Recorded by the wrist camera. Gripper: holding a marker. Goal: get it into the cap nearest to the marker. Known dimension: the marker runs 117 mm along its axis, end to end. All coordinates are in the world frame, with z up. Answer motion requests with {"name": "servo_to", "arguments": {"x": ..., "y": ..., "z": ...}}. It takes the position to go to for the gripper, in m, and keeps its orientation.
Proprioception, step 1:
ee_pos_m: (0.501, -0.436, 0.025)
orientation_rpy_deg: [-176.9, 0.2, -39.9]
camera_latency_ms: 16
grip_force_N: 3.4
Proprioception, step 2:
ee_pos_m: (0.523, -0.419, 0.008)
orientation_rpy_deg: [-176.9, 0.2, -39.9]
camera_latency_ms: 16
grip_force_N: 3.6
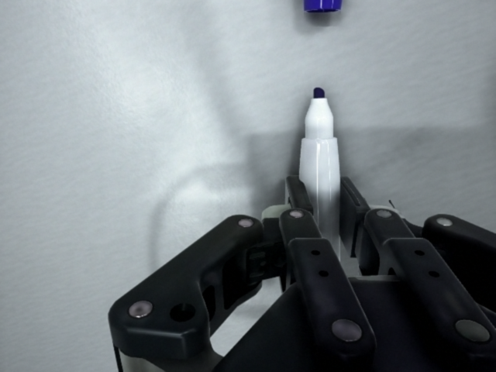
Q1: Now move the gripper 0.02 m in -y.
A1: {"name": "servo_to", "arguments": {"x": 0.523, "y": -0.439, "z": 0.008}}
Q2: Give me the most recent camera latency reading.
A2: 16 ms
